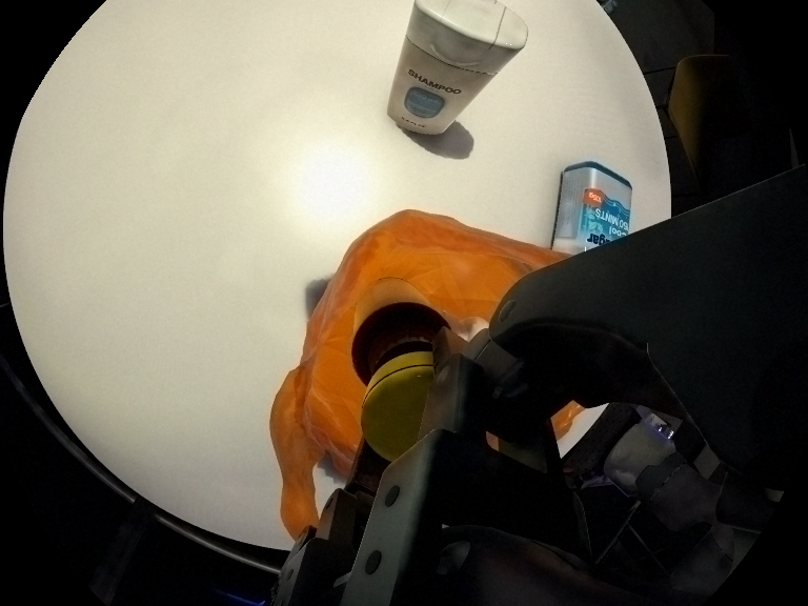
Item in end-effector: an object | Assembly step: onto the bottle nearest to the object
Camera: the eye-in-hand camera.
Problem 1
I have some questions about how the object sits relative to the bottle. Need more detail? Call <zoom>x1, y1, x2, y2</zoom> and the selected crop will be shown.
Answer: <zoom>340, 290, 500, 450</zoom>
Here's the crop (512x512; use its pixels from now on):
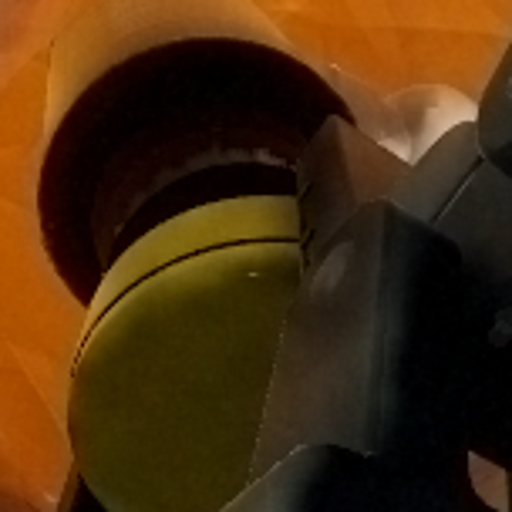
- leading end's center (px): (262, 357)
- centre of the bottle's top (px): (238, 284)
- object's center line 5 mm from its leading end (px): (264, 383)
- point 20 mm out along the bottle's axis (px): (271, 374)
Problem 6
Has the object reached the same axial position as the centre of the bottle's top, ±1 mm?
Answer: no
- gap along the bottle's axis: 13.6 mm
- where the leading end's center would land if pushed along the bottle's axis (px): (240, 298)
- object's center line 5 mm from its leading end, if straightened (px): (271, 382)
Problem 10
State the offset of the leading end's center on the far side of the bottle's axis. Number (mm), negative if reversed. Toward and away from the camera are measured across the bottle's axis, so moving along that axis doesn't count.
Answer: 2.0
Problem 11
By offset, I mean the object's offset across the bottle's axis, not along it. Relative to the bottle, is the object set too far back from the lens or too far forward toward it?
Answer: Too far back from the lens, 2.0 mm.
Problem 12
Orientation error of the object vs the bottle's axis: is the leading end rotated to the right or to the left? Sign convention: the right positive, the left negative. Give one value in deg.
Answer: 8
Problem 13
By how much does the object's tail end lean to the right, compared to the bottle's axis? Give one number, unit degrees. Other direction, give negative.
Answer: -8
